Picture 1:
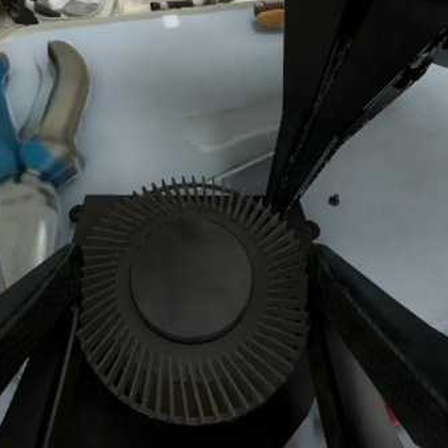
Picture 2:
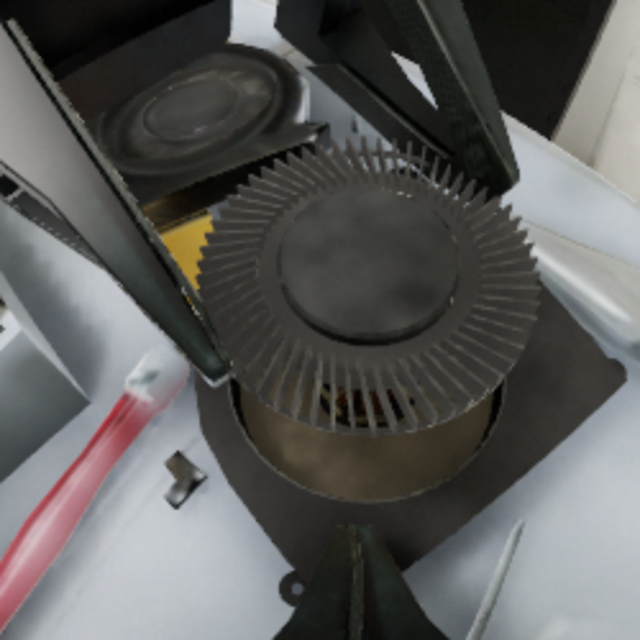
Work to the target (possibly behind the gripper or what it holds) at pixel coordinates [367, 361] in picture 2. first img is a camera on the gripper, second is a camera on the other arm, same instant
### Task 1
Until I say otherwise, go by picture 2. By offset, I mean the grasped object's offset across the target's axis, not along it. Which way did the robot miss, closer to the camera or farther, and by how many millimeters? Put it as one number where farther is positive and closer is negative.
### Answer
+4 mm
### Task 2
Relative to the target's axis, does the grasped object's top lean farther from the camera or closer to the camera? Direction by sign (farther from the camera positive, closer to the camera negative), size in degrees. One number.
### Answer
-2
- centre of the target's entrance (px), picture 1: (202, 303)
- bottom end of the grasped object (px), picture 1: (191, 280)
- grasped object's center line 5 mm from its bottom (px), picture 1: (190, 272)
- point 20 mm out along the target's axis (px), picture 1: (201, 280)
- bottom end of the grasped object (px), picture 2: (368, 271)
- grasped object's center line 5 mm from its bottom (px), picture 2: (369, 255)
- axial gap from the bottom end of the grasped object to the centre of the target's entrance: 28 mm
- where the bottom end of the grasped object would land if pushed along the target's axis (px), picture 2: (367, 346)
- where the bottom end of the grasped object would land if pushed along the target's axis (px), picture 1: (194, 313)
